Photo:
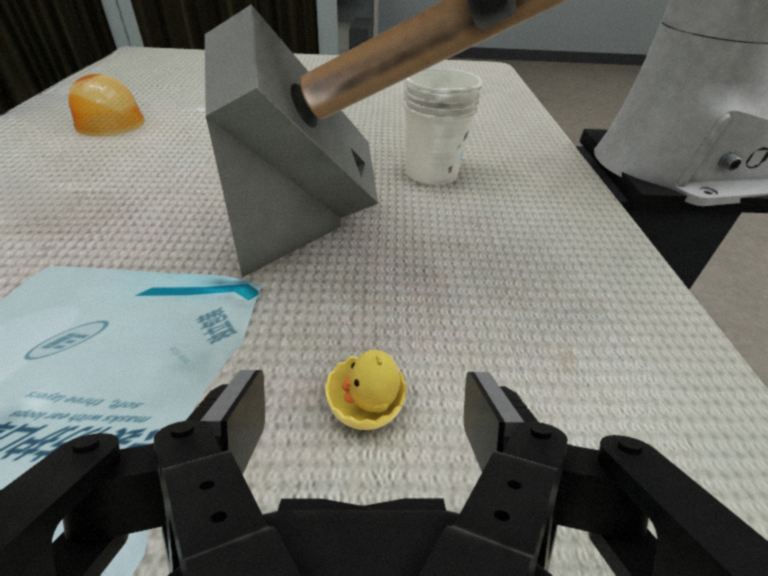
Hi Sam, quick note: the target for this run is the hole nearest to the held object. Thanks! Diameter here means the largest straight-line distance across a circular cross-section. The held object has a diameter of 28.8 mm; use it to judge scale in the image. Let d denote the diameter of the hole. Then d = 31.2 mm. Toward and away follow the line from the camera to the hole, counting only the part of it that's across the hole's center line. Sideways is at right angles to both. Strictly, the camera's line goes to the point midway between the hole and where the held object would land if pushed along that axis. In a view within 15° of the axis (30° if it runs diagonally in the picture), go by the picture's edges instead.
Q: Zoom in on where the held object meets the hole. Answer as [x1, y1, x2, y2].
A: [190, 0, 470, 280]
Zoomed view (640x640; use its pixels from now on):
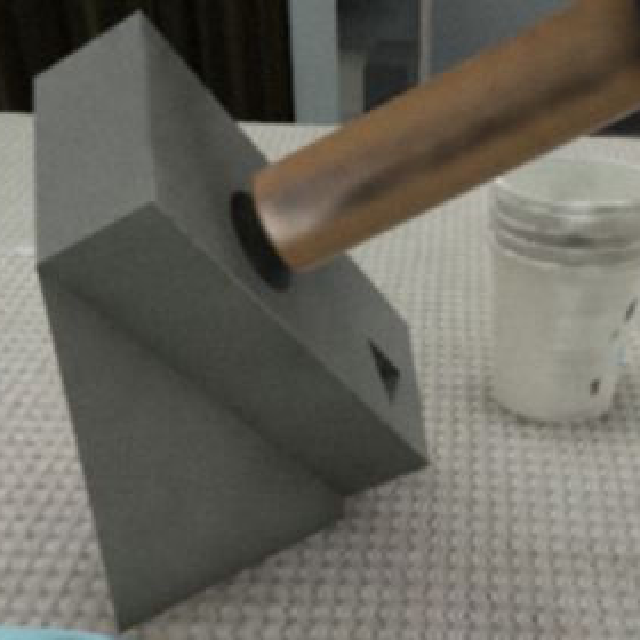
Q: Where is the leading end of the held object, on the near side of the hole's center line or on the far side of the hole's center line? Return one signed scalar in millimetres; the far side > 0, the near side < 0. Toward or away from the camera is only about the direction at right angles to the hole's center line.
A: -12.8
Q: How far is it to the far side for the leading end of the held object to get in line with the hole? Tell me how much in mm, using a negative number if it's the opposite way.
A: 12.8
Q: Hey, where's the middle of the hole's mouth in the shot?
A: [261, 242]
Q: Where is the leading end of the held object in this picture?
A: [278, 224]
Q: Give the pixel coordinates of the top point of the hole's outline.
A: [236, 190]
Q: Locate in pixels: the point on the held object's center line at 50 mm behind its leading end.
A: [433, 145]
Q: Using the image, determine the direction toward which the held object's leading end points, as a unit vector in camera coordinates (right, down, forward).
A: [-0.89, 0.27, 0.36]
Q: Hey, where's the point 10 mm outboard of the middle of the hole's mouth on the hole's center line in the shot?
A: [289, 228]
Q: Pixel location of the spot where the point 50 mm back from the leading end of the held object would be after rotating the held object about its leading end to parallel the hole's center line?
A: [433, 144]
